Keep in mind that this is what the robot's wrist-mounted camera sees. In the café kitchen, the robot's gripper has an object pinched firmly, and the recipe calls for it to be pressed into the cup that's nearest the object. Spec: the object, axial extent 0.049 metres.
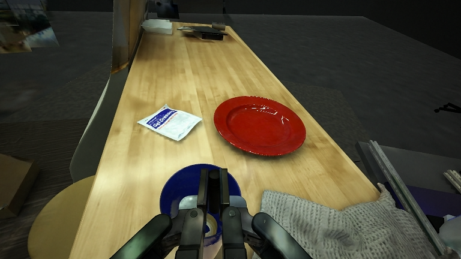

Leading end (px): [214, 208]
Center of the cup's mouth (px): [202, 195]
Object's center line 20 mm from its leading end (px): [214, 195]
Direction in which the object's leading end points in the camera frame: [-0.05, 0.83, 0.55]
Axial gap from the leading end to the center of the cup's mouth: 12.3 mm
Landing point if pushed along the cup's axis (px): [213, 214]

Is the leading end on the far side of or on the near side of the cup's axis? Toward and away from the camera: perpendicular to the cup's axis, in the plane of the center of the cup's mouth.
Near side

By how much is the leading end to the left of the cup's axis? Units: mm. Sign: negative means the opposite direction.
-13.9

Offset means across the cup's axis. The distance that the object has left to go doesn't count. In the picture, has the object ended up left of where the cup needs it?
No

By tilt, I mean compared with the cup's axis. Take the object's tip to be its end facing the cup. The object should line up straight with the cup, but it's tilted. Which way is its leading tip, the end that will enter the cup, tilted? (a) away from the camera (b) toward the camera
b

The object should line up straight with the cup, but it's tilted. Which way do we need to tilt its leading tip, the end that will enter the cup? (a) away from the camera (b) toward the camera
a

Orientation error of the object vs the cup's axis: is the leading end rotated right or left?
Right

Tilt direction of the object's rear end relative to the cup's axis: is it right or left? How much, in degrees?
4 degrees left
